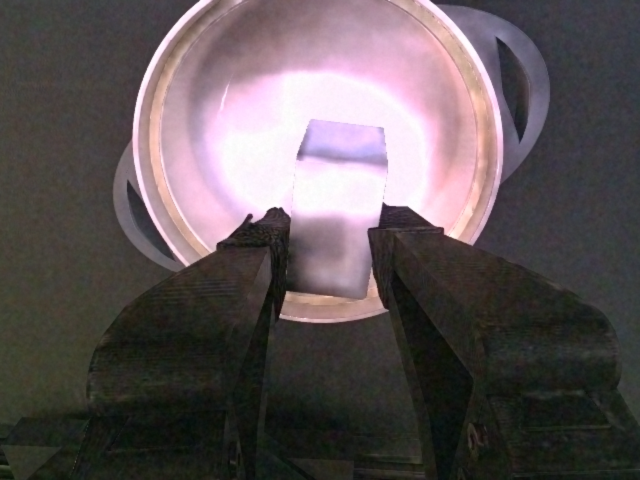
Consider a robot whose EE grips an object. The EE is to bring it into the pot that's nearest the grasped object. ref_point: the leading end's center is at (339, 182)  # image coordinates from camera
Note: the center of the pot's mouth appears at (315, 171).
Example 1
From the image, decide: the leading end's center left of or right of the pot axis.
Right
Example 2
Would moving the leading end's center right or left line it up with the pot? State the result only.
Left
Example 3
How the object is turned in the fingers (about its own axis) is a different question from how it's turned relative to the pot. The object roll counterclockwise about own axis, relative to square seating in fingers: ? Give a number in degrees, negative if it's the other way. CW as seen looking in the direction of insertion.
-7
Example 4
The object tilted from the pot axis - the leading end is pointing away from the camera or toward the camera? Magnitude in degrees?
Toward, 1 degree
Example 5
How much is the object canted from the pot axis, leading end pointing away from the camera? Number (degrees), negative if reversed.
-1
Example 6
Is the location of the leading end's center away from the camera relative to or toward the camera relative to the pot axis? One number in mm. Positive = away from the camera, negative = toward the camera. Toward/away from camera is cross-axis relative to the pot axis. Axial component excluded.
1.2
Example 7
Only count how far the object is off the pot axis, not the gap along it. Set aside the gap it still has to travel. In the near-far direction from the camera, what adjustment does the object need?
Move it nearer the camera.
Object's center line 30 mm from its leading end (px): (334, 223)
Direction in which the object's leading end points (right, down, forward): [0.08, -0.47, 0.88]
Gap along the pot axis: 3.1 mm
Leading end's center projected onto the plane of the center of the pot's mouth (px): (339, 178)
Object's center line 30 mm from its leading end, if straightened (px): (337, 222)
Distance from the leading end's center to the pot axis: 8.3 mm
